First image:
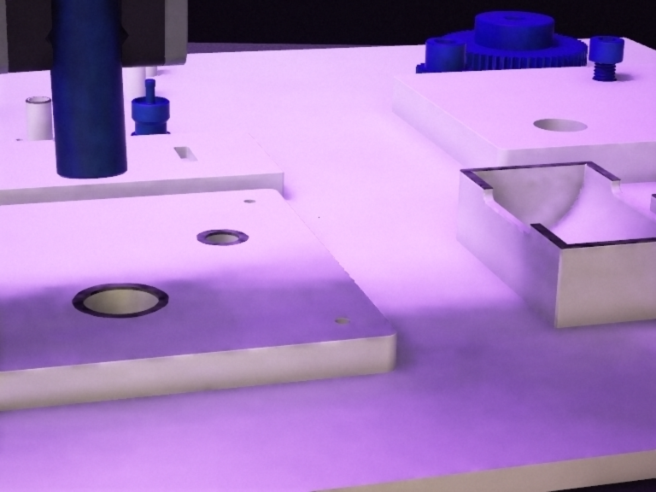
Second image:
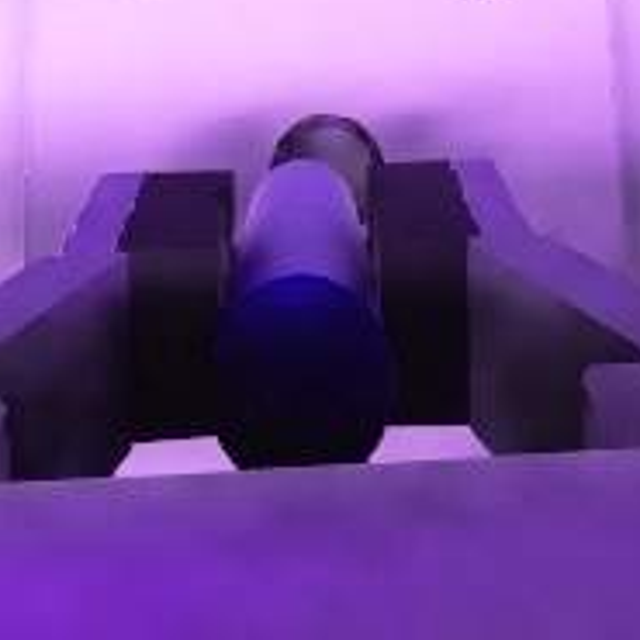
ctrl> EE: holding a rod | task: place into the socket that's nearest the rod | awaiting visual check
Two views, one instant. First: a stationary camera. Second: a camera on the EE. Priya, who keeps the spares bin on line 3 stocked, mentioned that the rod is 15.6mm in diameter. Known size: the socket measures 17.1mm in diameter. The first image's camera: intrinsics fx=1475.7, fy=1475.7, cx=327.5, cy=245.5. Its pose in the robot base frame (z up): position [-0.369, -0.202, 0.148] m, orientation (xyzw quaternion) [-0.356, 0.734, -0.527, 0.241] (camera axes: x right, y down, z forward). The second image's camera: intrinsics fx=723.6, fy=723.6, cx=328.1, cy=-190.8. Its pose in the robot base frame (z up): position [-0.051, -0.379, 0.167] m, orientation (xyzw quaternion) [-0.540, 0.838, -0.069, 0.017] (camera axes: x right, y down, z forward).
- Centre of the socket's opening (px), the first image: [121, 300]
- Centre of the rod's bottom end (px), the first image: [92, 173]
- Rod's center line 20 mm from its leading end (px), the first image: [87, 83]
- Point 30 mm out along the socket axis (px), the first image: [117, 173]
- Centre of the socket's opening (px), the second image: [328, 175]
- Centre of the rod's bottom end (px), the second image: [302, 216]
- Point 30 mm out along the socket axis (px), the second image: [337, 251]
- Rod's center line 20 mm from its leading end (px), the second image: [302, 263]
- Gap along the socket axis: 2.89 cm
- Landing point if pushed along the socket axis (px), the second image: [300, 150]
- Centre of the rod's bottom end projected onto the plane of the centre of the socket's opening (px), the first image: [96, 294]

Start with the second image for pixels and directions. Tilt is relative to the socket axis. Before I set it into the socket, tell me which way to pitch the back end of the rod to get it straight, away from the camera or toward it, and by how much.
Away from the camera by 7°

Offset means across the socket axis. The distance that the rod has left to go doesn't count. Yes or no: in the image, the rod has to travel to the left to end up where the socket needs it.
No

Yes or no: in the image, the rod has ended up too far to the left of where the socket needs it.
Yes

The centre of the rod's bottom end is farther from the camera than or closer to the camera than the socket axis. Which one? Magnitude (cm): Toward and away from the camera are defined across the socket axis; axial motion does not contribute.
0.49 cm closer
